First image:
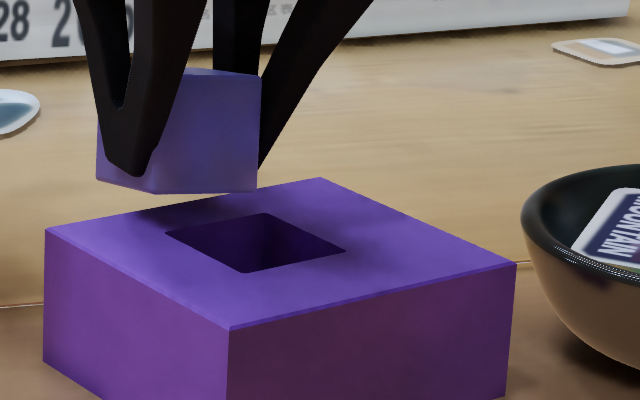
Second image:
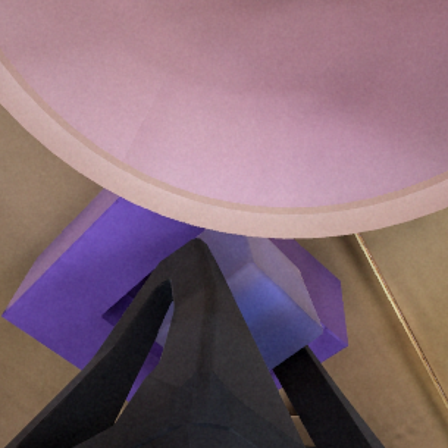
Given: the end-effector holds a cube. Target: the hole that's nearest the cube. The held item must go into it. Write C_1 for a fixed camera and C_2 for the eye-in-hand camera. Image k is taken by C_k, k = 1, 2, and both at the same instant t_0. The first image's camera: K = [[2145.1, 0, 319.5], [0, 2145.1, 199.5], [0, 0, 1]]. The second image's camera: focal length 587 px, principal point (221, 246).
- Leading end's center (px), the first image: (175, 187)
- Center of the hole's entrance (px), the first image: (255, 241)
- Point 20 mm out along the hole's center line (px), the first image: (259, 158)
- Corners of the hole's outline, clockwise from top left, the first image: (162, 232), (265, 212), (348, 251), (243, 274)
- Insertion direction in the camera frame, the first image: [-0.06, 0.95, 0.31]
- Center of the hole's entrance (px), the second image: (169, 317)
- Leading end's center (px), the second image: (226, 270)
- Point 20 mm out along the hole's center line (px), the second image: (157, 365)
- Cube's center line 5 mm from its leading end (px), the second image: (228, 281)
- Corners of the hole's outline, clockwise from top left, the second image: (100, 316), (165, 259), (240, 318), (172, 368)
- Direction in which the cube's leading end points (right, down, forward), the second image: [-0.11, -0.52, 0.85]
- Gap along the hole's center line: 5 mm
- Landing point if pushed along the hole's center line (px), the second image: (227, 259)
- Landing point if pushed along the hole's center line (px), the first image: (174, 208)
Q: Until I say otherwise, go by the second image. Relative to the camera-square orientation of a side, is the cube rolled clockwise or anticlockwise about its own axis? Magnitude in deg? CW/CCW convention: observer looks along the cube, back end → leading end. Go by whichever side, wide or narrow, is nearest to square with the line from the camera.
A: Anticlockwise, 30 degrees
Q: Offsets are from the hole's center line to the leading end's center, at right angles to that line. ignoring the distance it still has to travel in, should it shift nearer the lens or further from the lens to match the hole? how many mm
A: further from the lens, 25 mm
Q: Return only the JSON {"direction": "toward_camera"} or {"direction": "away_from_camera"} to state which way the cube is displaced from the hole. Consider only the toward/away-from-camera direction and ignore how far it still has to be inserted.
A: {"direction": "toward_camera"}
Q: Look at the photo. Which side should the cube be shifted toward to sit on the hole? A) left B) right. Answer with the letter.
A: A
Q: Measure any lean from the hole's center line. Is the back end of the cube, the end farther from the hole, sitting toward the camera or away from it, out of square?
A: Toward the camera
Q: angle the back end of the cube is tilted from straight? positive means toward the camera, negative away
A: +4°
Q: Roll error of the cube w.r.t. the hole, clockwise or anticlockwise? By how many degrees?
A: Clockwise, 6 degrees
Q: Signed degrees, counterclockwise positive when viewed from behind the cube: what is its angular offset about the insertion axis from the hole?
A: -6
